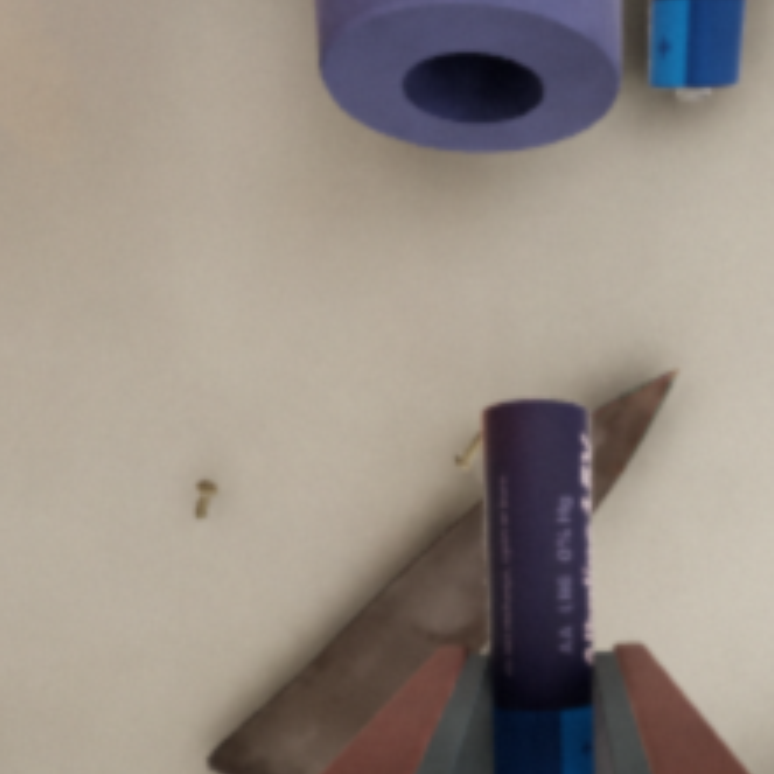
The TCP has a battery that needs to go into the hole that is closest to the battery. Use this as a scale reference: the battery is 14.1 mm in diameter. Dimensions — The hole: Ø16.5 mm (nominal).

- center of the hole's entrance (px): (473, 91)
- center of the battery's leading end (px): (535, 409)
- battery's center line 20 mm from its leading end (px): (539, 566)
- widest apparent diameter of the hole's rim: 142 px
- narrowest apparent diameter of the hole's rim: 71 px
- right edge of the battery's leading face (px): (589, 409)
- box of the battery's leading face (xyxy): [480, 397, 589, 419]
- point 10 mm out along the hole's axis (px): (477, 185)
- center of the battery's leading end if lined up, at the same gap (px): (485, 408)
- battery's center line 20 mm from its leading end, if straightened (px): (539, 565)
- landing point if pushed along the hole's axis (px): (527, 97)
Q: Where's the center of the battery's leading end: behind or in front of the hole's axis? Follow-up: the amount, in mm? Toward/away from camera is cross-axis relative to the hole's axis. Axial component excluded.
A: behind, 1.4 mm
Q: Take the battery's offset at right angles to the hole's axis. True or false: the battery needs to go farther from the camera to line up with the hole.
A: False
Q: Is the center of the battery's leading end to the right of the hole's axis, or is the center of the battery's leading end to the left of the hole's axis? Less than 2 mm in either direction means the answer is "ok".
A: right
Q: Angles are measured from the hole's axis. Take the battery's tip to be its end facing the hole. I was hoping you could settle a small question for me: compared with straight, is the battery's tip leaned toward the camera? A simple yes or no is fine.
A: No
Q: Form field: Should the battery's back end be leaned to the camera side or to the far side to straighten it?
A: The back end should be leaned 5° to the far side.
